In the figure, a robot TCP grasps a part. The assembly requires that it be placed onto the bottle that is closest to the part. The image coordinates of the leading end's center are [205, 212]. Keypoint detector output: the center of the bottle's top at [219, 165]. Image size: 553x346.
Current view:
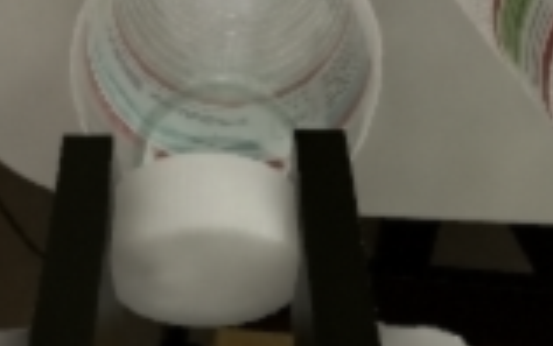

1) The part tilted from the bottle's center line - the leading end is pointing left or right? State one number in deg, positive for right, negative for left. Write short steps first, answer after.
Leading end at [205, 212]
10 mm back along its center line: [205, 275]
If it were straight, that would be at [200, 258]
The difference has a component of 6.2 px right
At about 7.58 px/mm, that's 6.2 / 7.58 = 0.8 mm
Its back end leans asin(0.8 / 10) = 5° that way, so its leading end points left
Final answer: -5
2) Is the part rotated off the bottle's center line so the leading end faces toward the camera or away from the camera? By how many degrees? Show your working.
If it were straight, the part would be seen about 36° from end-on
It's seen about 56° from end-on
Its back end leans 56 - 36 = 20° away from the camera, so its leading end points toward the camera
Final answer: toward, 20°
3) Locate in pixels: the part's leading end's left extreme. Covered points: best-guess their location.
[108, 210]
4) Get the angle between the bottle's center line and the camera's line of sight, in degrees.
32°
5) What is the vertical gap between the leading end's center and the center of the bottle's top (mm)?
12.9 mm
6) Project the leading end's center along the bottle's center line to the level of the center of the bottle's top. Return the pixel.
[209, 164]
